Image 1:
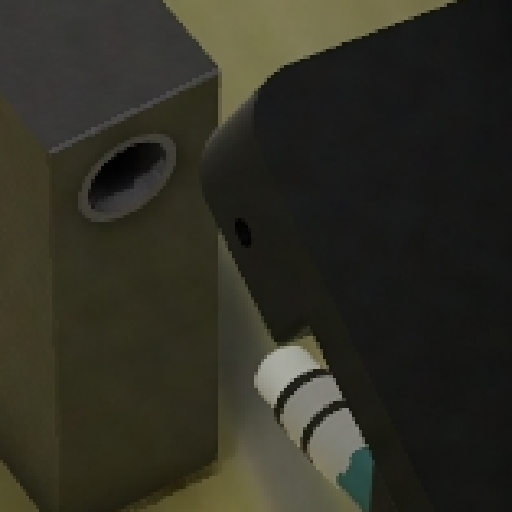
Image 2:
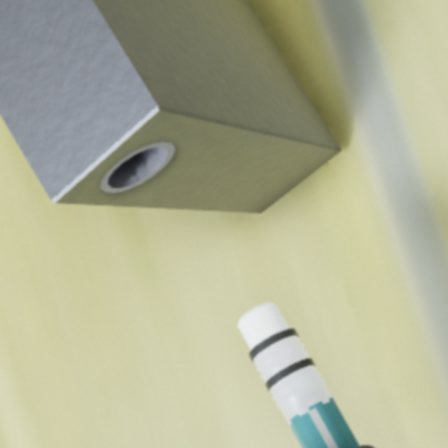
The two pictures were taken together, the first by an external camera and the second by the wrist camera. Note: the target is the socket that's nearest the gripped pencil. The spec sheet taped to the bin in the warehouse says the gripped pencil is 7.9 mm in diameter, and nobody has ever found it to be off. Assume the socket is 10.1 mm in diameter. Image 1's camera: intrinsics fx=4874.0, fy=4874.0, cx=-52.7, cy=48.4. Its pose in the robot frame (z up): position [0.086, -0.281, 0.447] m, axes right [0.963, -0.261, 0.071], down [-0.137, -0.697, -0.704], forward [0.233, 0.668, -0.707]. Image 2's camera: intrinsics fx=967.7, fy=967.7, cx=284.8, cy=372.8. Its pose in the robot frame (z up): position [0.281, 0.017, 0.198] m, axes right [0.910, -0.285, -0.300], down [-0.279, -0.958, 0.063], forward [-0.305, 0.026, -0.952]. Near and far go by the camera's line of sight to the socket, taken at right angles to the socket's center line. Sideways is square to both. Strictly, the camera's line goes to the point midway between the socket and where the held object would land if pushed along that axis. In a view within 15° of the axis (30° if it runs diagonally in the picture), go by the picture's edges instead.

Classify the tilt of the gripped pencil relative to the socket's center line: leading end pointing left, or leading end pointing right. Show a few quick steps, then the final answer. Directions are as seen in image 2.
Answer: Leading end at (255, 312)
20 mm back along its center line: (320, 428)
If it were straight, that would be at (325, 426)
The difference has a component of 5.2 px left
At about 6.83 px/mm, that's 5.2 / 6.83 = 0.8 mm
Its rear end leans asin(0.8 / 20) = 2° that way, so its leading end points right
Answer: right

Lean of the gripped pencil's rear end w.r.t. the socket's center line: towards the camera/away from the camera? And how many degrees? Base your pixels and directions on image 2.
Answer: 4° towards

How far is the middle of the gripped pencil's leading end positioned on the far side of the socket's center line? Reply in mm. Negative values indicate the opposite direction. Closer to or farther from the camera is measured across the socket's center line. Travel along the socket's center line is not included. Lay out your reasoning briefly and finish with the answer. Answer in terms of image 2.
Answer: Image 2: leading end at (255, 312), socket at (138, 168)
Image 1: leading end at (278, 366), socket at (127, 177)
Let g be the gap along the axis, d the offset away from image 2's camera, and s the offset to the right in image 2
s ≈ 3.7 mm
In image 2 it looks 26.6 mm out along the axis: 0.94 g + 0.35 d = 26.6
In image 1 it looks -0.3 mm across the axis (right is positive): -0.74 d + 0.67 s = -0.3
Solving: g = 26.9 mm, d = 3.8 mm
Answer: +3.8
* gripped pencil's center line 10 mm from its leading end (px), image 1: (330, 425)
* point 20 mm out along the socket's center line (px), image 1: (228, 300)
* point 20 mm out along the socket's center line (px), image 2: (206, 280)
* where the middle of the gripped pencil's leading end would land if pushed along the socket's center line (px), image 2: (163, 163)
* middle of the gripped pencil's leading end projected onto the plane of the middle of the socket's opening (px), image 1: (142, 199)
